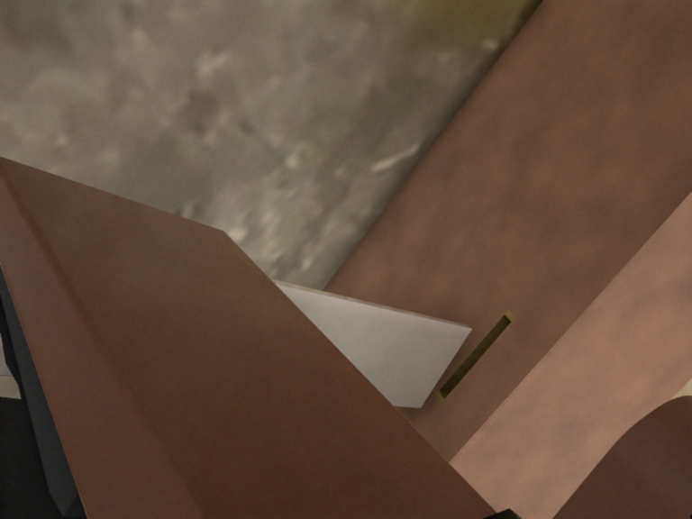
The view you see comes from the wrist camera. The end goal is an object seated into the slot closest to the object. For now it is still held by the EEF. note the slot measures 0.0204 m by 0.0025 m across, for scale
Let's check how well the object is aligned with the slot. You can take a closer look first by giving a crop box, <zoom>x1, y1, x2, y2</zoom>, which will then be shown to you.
<zoom>240, 189, 570, 519</zoom>
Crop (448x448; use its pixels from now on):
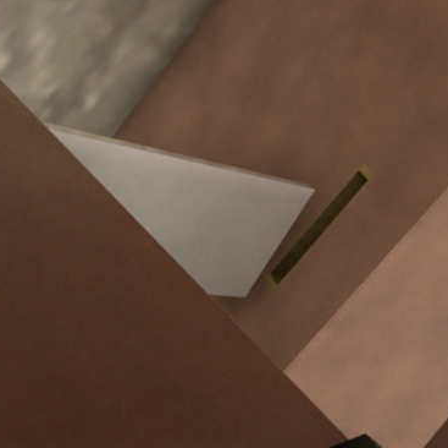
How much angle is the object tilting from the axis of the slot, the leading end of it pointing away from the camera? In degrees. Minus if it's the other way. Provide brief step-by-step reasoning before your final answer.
If it were straight, the object would be seen about 45° from end-on
It's seen about 34° from end-on
Its tail end leans 45 - 34 = 11° toward the camera, so its leading end points away from the camera
=> 11
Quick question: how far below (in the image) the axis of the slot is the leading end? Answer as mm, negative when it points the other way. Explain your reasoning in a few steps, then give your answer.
Leading end at (277,242), slot at (317,228)
Gap along the axis ≈ 7.0 mm
Pushed straight in, it lands at (310,256)
Its miss has a component of 28.4 px down in the image
Scale that way ≈ 7.03 px/mm
Offset = 28.4 / 7.03 = 4.0 mm
=> 4.0
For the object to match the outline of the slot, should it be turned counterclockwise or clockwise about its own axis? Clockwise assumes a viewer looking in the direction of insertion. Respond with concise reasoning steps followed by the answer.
Across its leading end, its midline runs from (242,294) to (313,188)
Matched to the slot, that would run from (238,289) to (318,192)
So it's rolled about 6° counterclockwise
=> Clockwise
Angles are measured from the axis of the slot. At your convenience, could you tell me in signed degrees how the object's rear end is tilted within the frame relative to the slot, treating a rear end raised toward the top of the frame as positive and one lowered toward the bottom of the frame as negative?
-7°
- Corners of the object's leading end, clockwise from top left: (310,185), (316,191), (246,297), (239,290)
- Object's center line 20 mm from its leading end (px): (188,225)
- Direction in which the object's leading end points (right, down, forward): [0.65, 0.21, 0.73]
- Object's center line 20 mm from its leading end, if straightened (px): (173,197)
